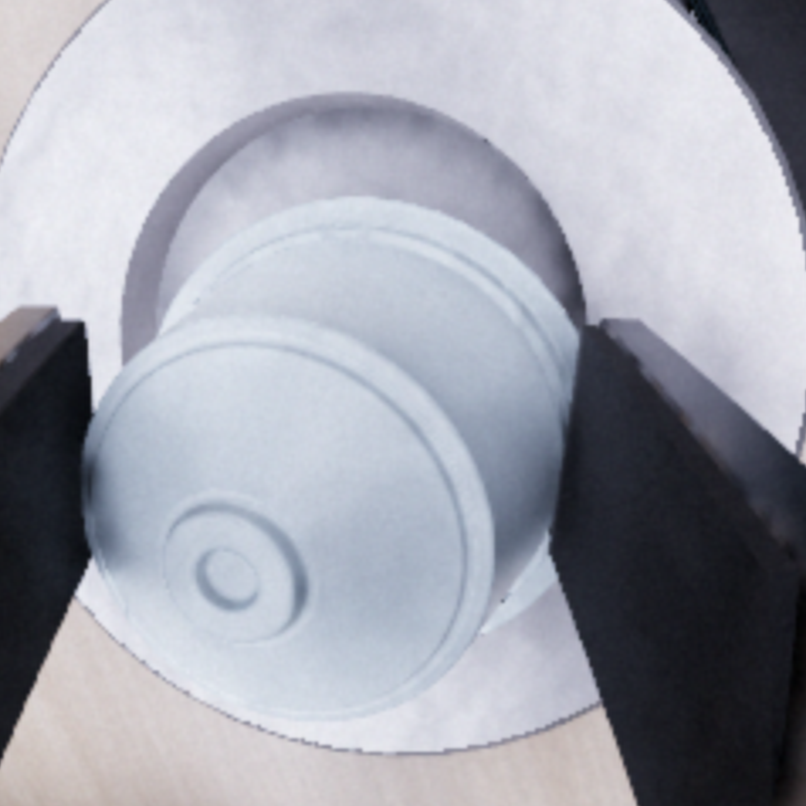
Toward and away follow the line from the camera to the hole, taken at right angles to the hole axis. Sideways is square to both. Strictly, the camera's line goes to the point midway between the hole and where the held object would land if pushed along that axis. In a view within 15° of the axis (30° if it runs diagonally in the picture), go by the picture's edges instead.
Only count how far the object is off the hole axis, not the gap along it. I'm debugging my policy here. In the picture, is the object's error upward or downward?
Downward

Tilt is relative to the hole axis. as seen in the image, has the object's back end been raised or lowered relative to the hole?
it's been lowered.

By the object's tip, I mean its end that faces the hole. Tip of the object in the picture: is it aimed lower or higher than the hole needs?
higher

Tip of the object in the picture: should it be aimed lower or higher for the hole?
lower

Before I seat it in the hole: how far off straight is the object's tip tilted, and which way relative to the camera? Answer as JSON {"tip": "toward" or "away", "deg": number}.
{"tip": "toward", "deg": 3}

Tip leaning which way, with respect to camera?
Toward the camera.
